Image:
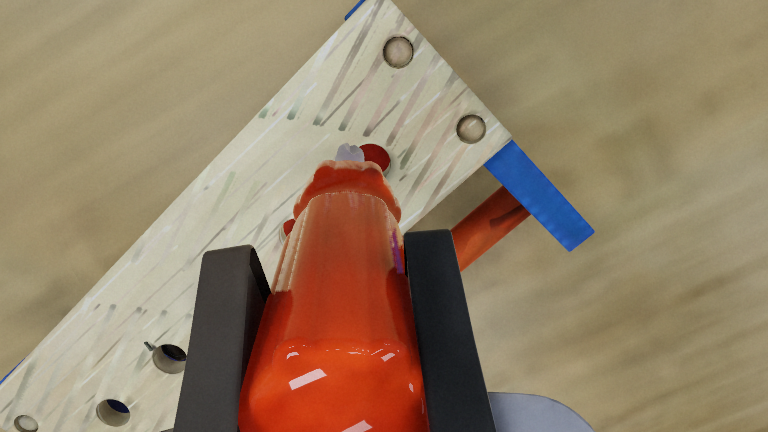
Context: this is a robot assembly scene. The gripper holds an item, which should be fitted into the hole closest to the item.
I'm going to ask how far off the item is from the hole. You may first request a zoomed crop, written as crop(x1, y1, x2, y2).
crop(260, 60, 420, 220)
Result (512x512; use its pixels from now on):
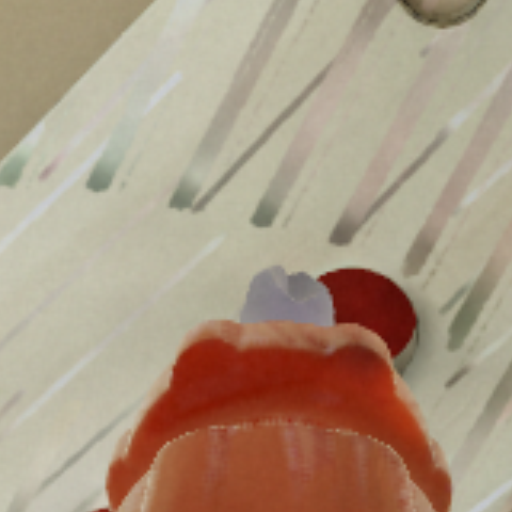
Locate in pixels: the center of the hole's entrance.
(353, 330)
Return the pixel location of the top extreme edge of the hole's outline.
(352, 267)
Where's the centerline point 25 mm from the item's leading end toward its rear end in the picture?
(283, 352)
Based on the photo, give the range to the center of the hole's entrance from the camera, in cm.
20.3 cm
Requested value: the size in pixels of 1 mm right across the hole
8.7
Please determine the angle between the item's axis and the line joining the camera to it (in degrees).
14
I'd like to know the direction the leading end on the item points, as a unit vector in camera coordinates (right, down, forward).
[-0.06, -0.36, 0.93]
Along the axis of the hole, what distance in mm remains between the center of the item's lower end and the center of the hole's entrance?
Hard to tell when looking along the axis: roughly 5 to 27 mm. A side view would settle it.
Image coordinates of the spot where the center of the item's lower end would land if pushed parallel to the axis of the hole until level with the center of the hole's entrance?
(292, 262)
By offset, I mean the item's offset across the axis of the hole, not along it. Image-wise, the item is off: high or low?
High
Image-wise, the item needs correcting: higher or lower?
Lower
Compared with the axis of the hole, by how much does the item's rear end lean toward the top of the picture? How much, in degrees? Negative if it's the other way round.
-1
